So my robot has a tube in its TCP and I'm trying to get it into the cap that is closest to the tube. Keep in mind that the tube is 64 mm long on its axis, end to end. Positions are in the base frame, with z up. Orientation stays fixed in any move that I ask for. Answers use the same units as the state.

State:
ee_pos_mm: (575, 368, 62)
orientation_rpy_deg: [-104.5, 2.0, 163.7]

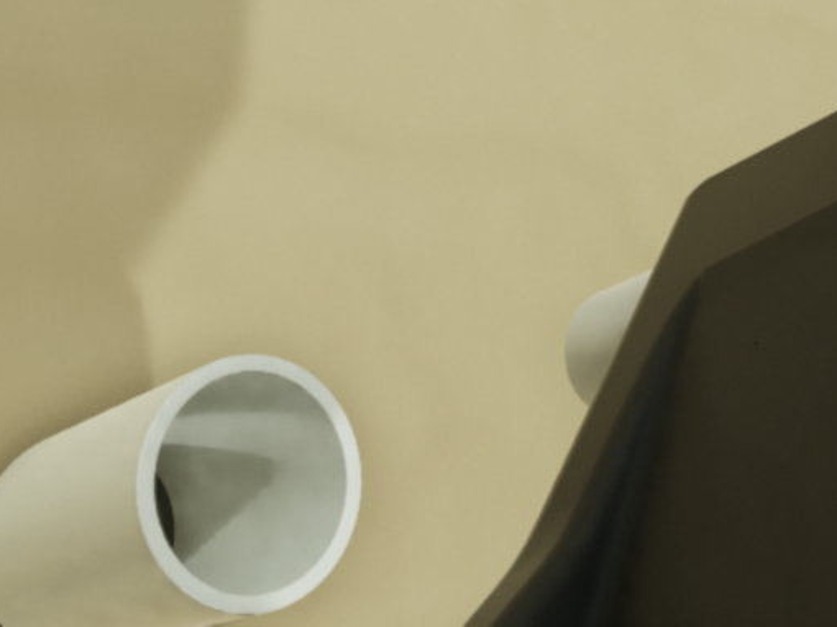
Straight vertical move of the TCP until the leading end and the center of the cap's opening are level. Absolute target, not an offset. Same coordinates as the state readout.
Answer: (575, 368, 40)

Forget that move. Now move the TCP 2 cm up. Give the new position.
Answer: (575, 368, 82)

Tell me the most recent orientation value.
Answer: [-104.5, 2.0, 163.7]
